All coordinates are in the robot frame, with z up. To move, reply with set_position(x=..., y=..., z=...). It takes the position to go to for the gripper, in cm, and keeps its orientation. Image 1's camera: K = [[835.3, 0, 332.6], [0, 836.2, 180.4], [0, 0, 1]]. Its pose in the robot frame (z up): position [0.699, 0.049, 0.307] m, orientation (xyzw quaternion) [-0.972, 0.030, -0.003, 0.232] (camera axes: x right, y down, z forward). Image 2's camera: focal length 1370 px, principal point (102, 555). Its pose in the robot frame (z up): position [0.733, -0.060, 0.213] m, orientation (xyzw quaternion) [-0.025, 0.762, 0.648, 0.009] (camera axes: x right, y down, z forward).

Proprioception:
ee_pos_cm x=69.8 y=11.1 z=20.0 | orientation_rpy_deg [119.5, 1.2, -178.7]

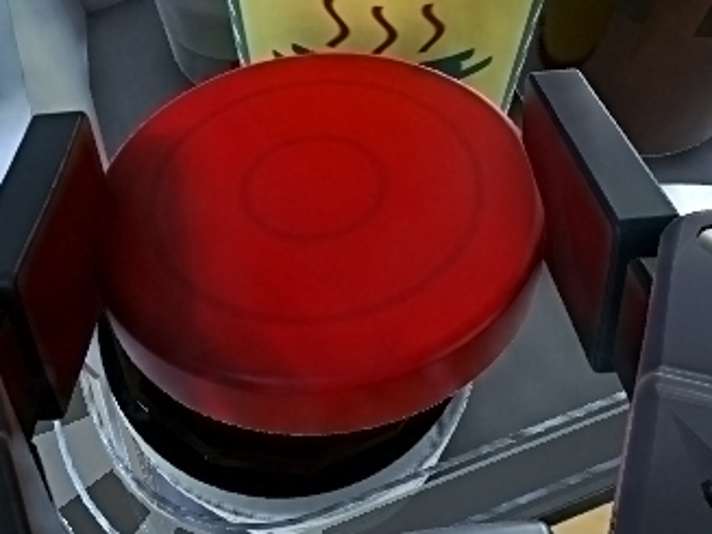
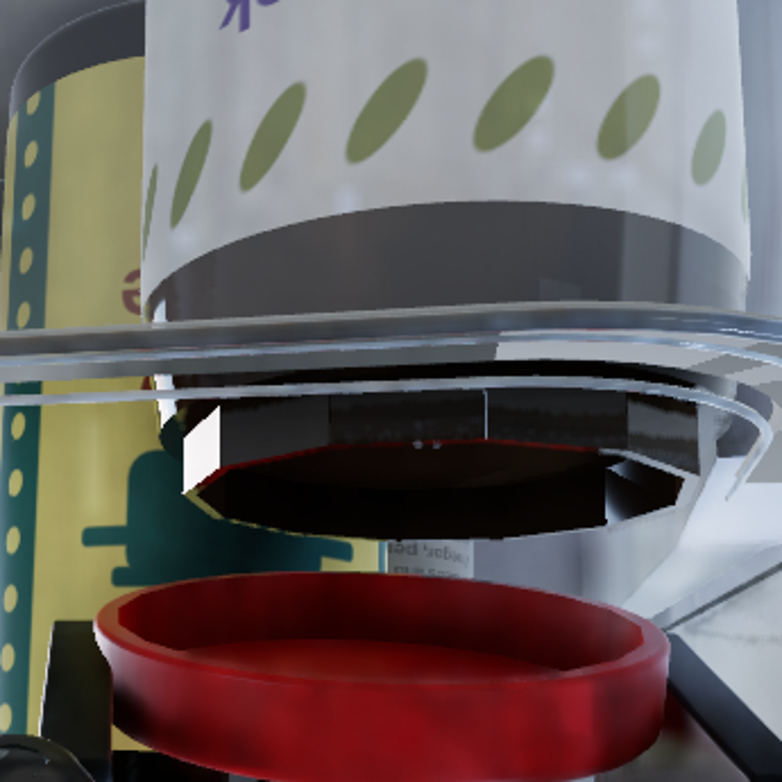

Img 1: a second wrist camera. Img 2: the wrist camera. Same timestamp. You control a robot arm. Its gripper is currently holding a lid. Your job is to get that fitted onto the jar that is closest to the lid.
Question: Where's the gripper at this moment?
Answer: x=69.8 y=11.1 z=20.0

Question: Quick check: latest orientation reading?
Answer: [119.5, 1.2, -178.7]
